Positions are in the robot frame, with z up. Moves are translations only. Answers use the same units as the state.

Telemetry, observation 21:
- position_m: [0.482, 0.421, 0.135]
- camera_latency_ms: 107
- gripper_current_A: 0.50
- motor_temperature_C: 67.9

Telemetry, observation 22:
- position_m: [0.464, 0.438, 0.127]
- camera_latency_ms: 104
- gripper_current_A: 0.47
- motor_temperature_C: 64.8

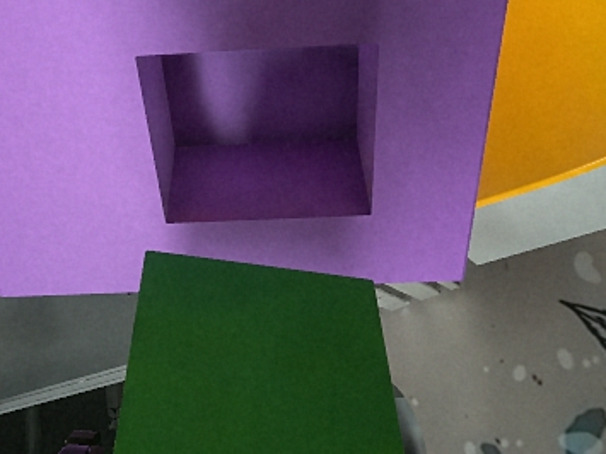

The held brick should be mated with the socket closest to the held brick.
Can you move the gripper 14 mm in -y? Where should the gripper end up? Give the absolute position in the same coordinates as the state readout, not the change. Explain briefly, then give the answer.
Now at [0.464, 0.438, 0.127]
Move by [0.000, -0.014, 0.000]
x: 0.464 + 0.000 = 0.464
y: 0.438 - 0.014 = 0.424
z: 0.127 + 0.000 = 0.127
Answer: [0.464, 0.424, 0.127]

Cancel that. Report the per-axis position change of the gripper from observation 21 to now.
[-0.018, 0.017, -0.008]

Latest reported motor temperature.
64.8 C
